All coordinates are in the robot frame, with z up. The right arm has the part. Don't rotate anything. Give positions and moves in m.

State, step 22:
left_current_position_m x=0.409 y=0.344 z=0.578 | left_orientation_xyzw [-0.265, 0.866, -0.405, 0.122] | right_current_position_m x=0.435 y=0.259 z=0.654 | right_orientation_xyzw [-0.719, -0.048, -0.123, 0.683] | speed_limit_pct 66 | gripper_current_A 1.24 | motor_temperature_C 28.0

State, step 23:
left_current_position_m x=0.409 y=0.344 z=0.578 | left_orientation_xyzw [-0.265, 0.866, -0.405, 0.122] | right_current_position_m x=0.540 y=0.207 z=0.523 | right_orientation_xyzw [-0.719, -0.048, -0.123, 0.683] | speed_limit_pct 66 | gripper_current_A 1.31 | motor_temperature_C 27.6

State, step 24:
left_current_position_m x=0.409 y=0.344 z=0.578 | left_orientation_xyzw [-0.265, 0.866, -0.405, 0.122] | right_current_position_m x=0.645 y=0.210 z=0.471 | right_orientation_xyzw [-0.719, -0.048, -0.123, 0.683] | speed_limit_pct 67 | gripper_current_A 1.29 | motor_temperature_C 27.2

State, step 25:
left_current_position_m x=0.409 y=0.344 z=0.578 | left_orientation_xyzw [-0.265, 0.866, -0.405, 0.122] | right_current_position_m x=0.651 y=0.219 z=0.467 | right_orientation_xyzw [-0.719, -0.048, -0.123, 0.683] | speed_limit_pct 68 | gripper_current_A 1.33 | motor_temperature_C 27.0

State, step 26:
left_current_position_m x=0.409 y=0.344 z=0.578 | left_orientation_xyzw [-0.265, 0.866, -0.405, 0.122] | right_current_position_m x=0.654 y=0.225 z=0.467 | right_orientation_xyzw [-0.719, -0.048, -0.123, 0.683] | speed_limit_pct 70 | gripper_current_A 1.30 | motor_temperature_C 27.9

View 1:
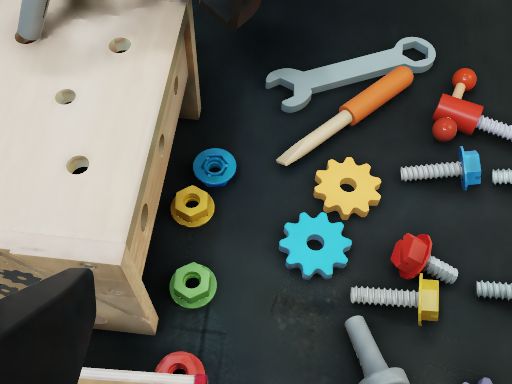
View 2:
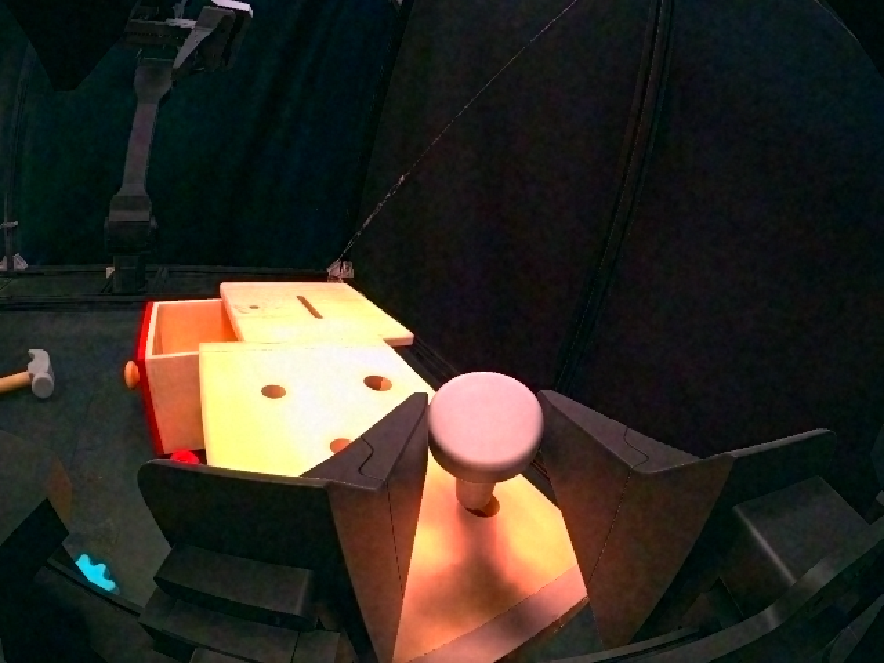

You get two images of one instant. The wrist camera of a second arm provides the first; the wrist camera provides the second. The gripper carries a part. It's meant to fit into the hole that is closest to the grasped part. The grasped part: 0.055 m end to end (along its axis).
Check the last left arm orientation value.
[-0.265, 0.866, -0.405, 0.122]
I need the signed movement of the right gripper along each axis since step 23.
x=0.114 y=0.018 z=-0.056
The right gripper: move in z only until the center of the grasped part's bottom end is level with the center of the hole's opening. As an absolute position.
x=0.654 y=0.225 z=0.462
